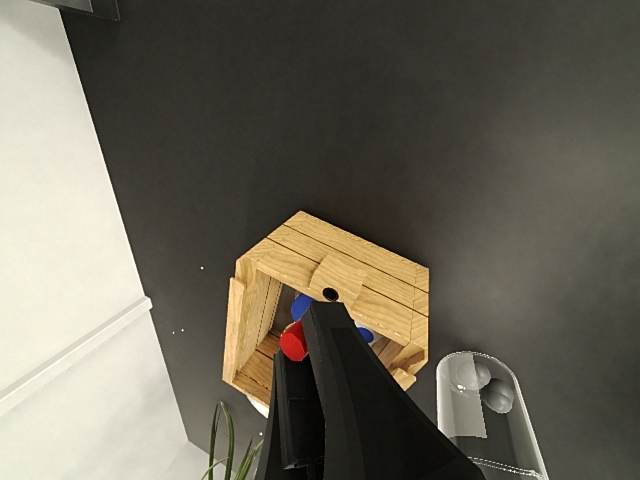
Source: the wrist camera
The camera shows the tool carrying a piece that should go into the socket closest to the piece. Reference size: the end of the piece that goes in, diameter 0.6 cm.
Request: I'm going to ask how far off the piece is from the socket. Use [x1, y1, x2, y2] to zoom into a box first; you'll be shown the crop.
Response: [290, 240, 390, 340]
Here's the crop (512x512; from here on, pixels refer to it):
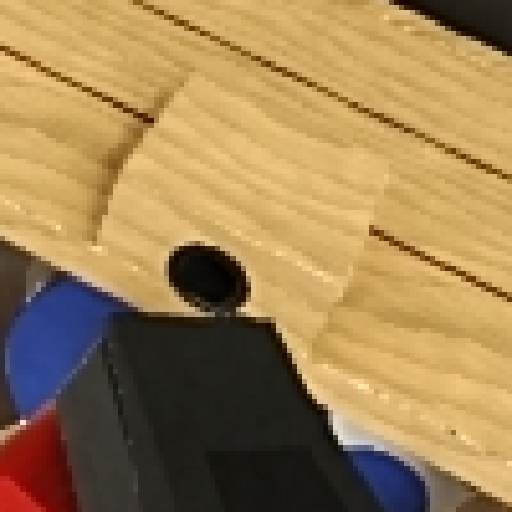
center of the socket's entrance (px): [207, 279]
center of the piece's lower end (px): [245, 323]
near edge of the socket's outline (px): [217, 259]
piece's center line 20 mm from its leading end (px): [158, 405]
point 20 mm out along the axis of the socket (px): [145, 394]
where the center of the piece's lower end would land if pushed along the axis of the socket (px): [250, 313]
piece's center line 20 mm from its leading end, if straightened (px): [187, 446]
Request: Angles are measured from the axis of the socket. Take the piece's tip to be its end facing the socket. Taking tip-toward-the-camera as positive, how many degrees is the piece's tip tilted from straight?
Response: -7 degrees
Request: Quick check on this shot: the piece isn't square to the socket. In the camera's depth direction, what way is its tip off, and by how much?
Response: Away from the camera, 7°
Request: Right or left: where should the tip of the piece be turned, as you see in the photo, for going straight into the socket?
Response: left
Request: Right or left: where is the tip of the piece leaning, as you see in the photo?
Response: right
